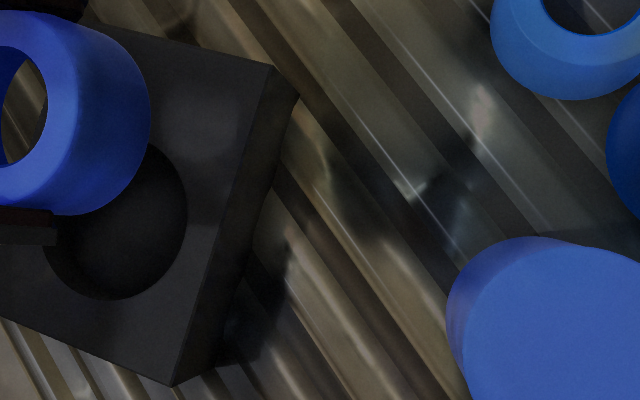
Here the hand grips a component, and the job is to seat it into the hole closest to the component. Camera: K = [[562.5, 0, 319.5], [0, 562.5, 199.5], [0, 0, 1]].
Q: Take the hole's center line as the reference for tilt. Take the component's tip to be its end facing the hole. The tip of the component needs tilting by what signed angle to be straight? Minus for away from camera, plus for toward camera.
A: -2°

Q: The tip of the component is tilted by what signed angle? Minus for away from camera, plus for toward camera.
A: +2°

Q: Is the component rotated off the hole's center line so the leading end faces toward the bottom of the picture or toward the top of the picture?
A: Up

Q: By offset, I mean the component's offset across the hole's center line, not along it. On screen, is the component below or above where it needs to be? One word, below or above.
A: above

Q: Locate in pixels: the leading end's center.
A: (70, 121)

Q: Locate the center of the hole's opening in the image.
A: (110, 216)

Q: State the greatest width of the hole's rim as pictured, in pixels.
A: 167 px

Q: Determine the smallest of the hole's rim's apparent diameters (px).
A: 147 px

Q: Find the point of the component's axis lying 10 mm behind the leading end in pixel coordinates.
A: (38, 115)

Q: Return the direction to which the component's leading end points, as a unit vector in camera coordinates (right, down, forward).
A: [0.27, 0.01, 0.96]

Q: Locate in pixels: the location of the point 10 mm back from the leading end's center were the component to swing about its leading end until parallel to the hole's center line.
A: (40, 111)

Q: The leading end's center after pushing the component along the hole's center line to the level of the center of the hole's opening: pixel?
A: (121, 140)
